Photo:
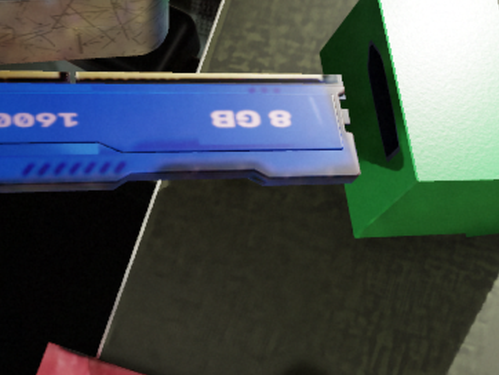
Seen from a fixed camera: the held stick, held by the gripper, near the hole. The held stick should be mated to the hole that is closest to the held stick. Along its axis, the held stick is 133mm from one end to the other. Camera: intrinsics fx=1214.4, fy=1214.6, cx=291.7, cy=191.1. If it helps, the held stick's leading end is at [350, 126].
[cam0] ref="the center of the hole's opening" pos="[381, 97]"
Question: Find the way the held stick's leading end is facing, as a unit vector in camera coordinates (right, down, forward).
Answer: [0.93, -0.03, 0.37]

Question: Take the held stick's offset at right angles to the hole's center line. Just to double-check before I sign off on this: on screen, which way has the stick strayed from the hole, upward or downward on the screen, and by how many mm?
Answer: Downward, 9 mm

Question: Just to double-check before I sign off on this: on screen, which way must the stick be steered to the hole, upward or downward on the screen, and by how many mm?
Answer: Upward, 9 mm

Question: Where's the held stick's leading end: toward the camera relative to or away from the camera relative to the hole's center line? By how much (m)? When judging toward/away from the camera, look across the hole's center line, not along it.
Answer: Toward, 0.025 m

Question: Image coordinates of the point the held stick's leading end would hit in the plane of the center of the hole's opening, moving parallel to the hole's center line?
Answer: [418, 126]
